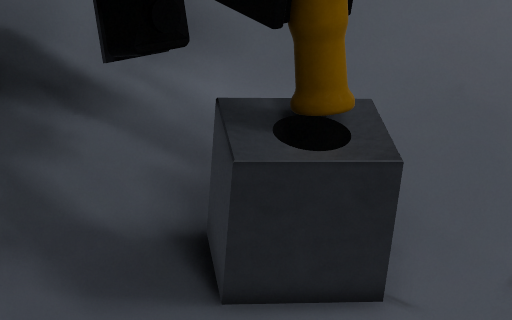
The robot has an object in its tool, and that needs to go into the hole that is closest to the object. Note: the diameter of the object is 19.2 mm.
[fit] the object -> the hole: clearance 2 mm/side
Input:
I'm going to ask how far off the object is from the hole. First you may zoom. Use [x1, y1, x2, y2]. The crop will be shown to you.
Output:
[190, 0, 450, 260]
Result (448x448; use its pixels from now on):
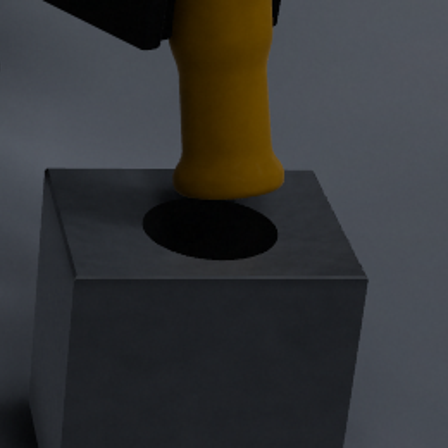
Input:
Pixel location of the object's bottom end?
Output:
(229, 189)
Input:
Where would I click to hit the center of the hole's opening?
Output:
(210, 228)
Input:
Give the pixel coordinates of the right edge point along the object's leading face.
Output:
(284, 186)
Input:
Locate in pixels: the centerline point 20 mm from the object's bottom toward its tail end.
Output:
(222, 74)
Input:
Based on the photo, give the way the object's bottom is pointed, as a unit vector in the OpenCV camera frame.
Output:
[0.07, 0.97, 0.24]
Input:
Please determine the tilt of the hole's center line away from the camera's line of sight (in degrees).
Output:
63
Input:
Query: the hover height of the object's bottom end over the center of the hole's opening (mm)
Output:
4.7
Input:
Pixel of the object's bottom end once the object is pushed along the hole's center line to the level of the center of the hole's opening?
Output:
(226, 214)
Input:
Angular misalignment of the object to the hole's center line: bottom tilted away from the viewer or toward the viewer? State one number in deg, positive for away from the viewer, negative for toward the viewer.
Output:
-13
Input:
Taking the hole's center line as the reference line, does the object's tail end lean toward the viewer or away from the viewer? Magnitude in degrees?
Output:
13° away
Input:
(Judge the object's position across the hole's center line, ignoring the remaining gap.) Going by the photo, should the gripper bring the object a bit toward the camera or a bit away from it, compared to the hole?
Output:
A bit toward the camera, 6.2 mm.
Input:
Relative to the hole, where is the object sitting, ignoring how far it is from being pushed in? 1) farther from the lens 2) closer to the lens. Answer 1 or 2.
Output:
1
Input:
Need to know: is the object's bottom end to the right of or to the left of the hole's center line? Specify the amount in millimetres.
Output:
2.5 mm right
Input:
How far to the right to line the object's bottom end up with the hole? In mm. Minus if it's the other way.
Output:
-2.5
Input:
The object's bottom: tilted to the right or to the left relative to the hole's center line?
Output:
Right
